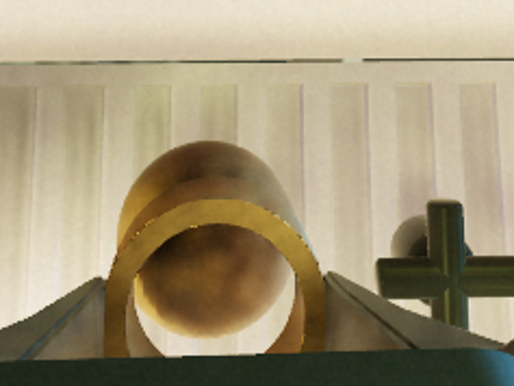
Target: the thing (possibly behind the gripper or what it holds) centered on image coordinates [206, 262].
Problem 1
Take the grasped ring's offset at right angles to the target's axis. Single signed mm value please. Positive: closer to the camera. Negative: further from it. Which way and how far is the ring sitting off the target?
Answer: -3.4
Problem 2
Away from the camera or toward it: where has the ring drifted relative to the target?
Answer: Away from it
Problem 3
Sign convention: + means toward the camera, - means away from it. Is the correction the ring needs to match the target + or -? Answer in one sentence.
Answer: The correction is +.
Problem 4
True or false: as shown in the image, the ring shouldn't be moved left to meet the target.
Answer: False
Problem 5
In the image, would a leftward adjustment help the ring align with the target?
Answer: Yes
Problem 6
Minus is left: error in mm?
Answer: 1.7 mm
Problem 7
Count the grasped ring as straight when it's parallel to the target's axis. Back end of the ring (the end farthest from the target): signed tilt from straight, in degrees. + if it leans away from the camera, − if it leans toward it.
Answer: 3°
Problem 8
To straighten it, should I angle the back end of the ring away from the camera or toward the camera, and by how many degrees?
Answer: Toward the camera, 3 degrees
